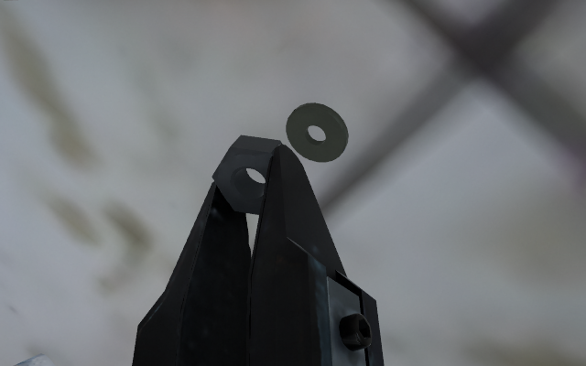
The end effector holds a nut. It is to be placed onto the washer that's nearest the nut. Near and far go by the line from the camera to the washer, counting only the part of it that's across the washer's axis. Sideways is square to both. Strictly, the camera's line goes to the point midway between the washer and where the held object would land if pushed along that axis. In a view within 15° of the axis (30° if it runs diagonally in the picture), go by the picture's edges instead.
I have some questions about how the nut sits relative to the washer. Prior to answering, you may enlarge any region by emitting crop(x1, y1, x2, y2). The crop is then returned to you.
crop(190, 50, 380, 240)
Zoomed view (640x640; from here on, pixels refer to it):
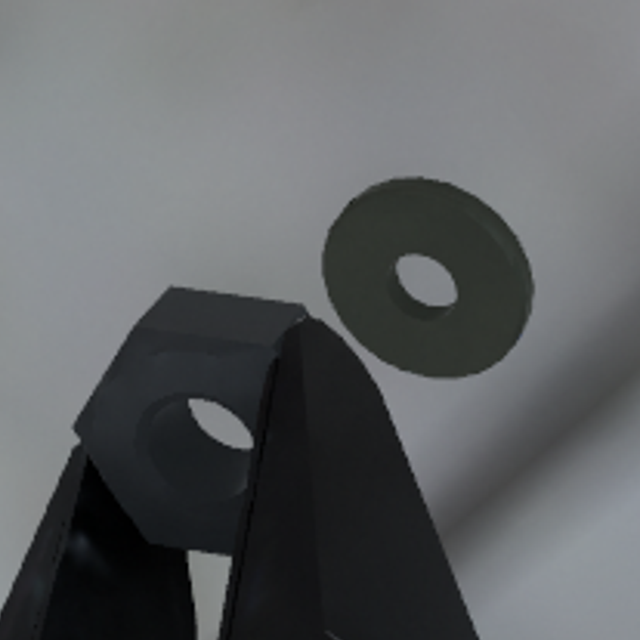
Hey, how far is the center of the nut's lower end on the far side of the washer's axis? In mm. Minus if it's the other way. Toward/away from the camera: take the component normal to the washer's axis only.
-0.9
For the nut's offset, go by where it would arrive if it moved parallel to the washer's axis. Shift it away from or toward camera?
Away
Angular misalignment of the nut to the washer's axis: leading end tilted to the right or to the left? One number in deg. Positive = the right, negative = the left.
-2
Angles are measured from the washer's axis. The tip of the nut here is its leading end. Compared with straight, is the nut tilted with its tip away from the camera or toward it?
It's tilted with its tip away from the camera.
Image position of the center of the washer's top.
(420, 288)
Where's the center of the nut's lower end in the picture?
(241, 396)
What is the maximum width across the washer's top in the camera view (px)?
220
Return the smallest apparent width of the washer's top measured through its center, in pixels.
176
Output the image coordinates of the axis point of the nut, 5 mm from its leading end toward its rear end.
(215, 432)
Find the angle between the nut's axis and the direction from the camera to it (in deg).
33
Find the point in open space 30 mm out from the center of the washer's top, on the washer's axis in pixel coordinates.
(247, 526)
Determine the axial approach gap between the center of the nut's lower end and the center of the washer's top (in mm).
22.0
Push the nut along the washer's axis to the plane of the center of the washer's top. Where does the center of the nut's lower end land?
(369, 237)
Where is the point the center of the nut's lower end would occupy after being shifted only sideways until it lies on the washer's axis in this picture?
(300, 454)
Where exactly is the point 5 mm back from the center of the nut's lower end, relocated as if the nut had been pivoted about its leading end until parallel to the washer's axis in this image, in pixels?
(207, 439)
